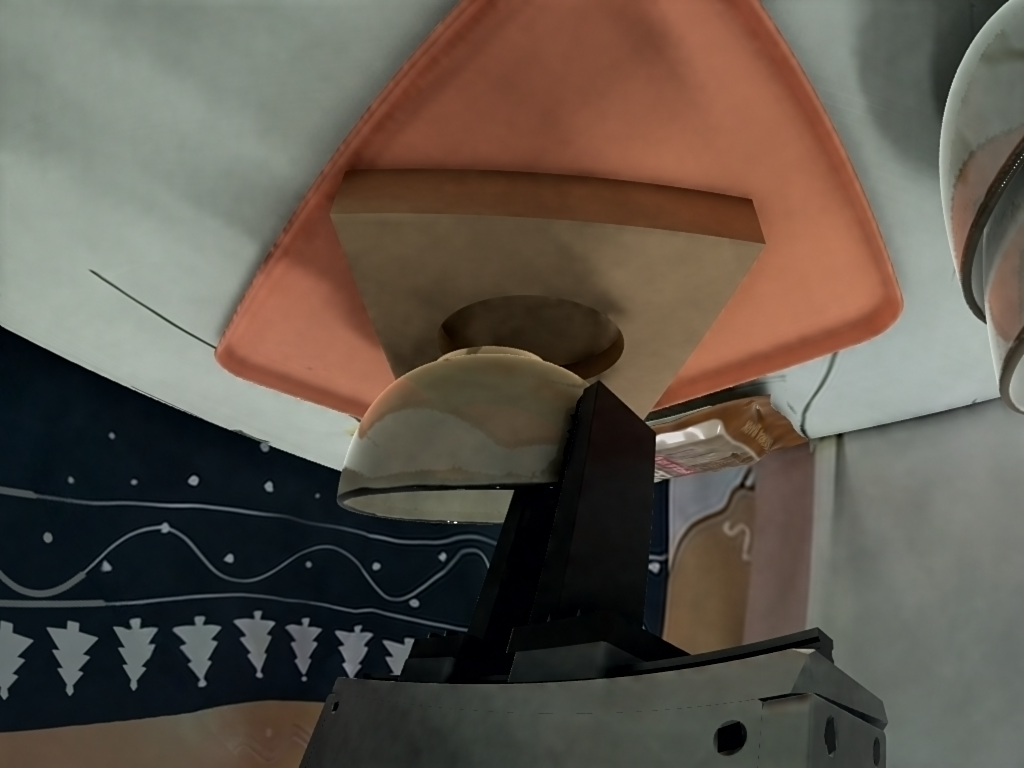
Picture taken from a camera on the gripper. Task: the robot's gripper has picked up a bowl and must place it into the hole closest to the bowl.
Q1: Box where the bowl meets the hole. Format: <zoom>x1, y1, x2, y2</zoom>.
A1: <zoom>250, 140, 680, 570</zoom>
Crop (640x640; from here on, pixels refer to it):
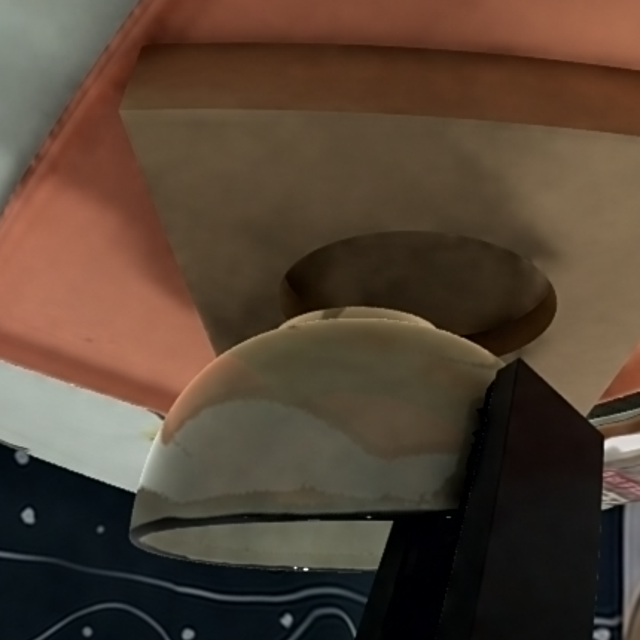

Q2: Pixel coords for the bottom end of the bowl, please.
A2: (357, 341)

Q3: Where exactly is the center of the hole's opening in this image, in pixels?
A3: (417, 309)

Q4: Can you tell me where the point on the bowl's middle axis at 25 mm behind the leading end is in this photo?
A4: (357, 428)

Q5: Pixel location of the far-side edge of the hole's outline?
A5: (409, 366)

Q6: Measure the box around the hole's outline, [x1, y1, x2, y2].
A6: [278, 231, 557, 366]

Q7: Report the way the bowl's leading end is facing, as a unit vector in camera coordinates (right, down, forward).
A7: [-0.02, -0.94, 0.35]

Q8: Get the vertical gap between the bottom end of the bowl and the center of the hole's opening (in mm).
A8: 7.4

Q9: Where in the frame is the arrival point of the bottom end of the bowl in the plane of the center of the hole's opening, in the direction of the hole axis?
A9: (358, 317)

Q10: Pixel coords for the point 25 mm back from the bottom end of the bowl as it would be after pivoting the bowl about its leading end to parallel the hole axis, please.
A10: (350, 426)

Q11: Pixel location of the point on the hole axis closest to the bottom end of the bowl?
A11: (416, 334)

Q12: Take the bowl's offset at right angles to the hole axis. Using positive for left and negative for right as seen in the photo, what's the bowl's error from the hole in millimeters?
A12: +15.9 mm

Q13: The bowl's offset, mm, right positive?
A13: -15.9 mm

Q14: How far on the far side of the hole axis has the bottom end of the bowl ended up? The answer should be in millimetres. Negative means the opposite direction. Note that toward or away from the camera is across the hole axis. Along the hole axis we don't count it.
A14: 6.2

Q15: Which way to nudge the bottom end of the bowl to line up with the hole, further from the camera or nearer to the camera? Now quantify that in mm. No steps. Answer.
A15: 6.2 mm nearer

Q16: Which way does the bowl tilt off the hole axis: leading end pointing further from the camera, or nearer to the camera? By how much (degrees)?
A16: 4 degrees nearer

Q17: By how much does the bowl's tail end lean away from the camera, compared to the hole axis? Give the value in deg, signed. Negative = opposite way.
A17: 4

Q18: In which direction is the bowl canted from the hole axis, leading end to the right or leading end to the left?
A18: left
